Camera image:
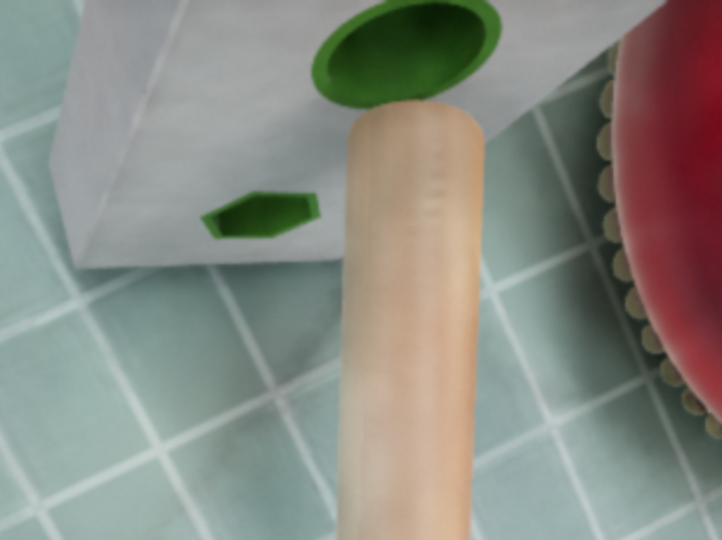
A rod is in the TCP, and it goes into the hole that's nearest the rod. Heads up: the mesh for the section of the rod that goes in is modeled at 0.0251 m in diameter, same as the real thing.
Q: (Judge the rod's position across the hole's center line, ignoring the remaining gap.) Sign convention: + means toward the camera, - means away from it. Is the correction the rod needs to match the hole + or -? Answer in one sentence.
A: The correction is +.
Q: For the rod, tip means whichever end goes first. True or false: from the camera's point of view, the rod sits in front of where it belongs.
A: False
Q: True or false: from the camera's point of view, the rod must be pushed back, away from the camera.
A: False
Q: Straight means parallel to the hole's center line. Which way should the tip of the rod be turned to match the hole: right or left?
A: Left
